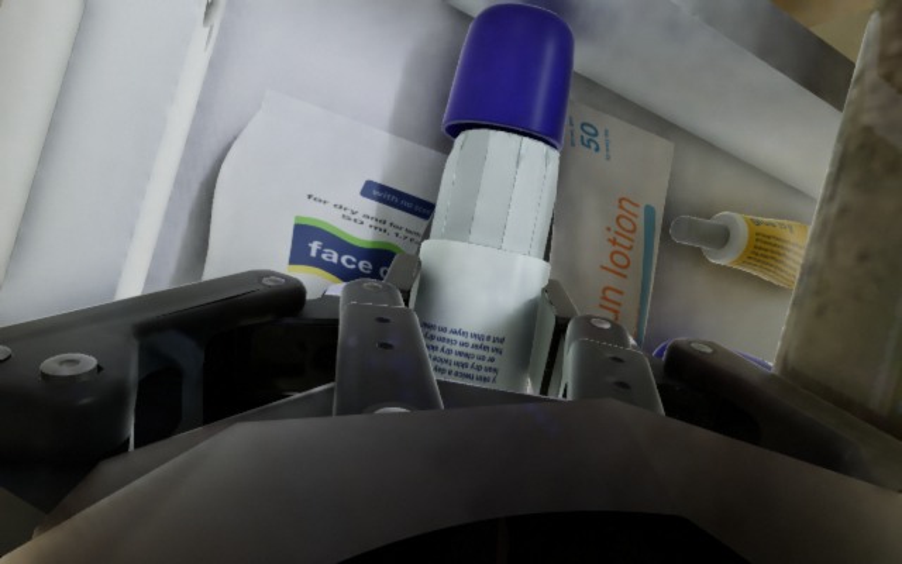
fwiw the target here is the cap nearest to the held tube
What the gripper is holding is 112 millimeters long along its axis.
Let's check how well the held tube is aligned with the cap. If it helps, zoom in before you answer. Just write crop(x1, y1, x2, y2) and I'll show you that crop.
crop(250, 40, 720, 510)
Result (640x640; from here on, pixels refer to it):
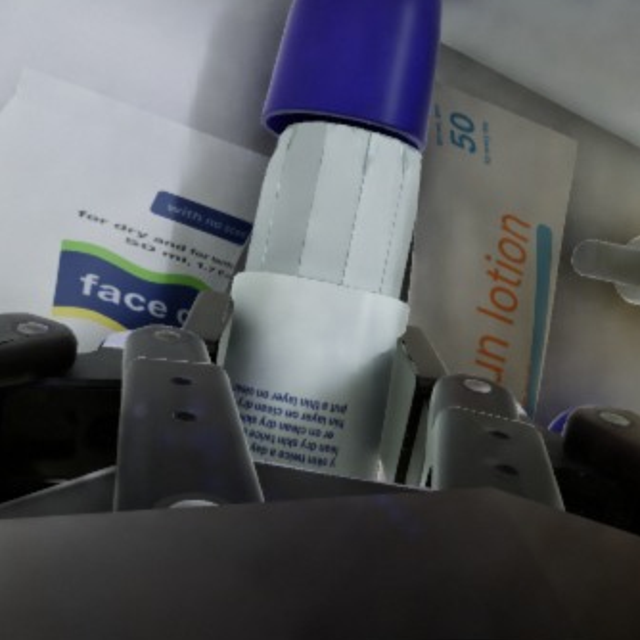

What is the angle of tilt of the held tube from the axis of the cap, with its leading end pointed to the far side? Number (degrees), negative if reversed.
5

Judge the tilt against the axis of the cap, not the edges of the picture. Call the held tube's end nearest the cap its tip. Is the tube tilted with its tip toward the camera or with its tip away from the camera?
It's tilted 5° with its tip away from the camera.

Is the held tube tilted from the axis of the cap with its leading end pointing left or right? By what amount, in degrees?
0°

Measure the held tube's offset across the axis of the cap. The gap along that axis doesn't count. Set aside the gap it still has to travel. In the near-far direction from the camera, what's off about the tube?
It's too near the camera.

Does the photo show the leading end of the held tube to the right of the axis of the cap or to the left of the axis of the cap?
Right

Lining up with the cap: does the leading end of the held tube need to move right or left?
Left

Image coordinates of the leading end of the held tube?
(348, 149)

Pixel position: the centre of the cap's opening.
(341, 136)

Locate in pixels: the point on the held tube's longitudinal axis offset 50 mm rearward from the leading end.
(300, 388)

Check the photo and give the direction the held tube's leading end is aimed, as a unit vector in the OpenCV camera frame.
[0.20, -0.98, 0.04]

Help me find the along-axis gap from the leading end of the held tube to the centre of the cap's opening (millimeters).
4.2 mm

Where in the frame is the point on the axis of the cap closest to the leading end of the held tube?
(337, 155)

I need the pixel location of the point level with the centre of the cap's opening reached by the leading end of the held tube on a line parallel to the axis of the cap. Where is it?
(352, 129)

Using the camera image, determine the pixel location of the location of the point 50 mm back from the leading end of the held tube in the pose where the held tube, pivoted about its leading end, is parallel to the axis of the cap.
(299, 386)
